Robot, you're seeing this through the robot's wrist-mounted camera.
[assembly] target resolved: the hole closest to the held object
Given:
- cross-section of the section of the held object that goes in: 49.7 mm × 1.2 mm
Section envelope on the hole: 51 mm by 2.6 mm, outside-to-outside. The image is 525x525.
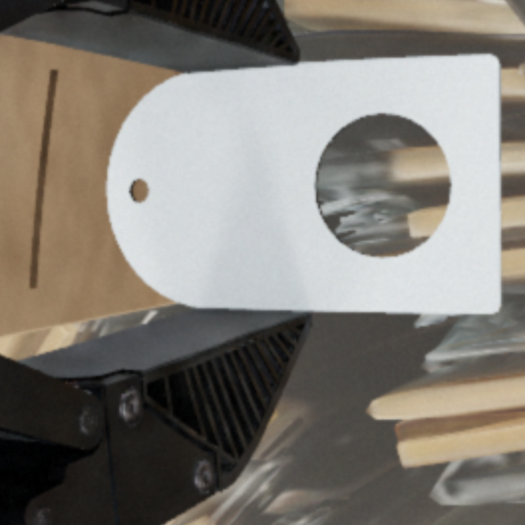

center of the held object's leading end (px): [108, 191]
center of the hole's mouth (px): [41, 180]
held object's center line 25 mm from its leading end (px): [204, 189]
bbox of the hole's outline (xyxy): [29, 69, 58, 289]
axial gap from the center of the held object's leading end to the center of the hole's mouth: 2.17 cm
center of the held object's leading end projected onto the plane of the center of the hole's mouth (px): [40, 179]
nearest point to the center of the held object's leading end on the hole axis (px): [108, 192]
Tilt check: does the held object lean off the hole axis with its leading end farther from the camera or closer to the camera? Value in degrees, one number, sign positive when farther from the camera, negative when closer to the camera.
-5
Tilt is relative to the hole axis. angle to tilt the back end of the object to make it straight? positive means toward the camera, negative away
+5°
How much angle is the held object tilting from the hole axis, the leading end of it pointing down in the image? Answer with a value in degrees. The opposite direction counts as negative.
10
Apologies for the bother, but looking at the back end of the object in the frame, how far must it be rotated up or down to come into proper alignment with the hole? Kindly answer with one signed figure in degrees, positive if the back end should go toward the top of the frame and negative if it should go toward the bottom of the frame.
-10°
